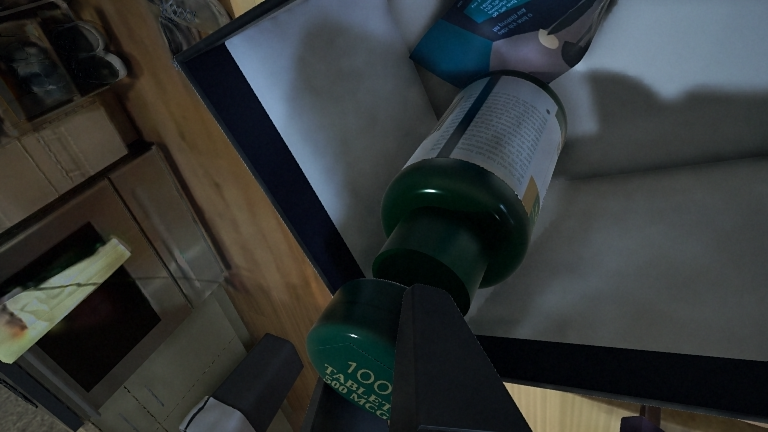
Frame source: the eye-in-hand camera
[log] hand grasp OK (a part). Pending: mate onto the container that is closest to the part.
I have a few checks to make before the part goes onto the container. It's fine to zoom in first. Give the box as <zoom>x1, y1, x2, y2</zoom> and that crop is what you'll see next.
<zoom>320, 220, 530, 430</zoom>
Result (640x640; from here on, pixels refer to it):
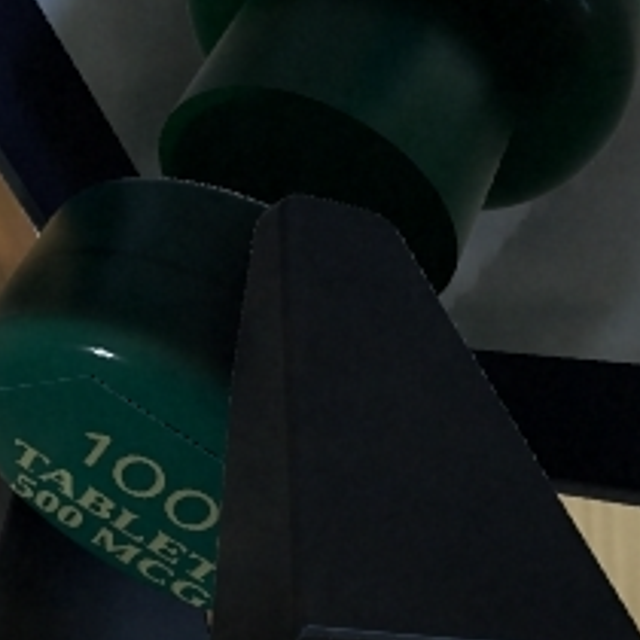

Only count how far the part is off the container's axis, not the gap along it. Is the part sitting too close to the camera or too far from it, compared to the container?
Too far

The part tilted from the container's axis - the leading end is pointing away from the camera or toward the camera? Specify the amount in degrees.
away, 1°

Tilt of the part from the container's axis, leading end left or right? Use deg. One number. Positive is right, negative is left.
-1
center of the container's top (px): (301, 207)
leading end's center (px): (237, 327)
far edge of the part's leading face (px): (189, 416)
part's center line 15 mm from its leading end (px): (166, 466)
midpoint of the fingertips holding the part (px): (196, 297)
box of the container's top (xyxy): [158, 86, 457, 317]
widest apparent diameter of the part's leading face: 438 px
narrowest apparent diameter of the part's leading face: 227 px
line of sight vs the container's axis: 54°
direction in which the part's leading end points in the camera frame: [0.42, -0.61, 0.67]
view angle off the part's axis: 59°
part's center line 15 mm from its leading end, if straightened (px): (163, 465)
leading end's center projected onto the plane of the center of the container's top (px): (291, 226)
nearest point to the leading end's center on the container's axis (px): (247, 308)
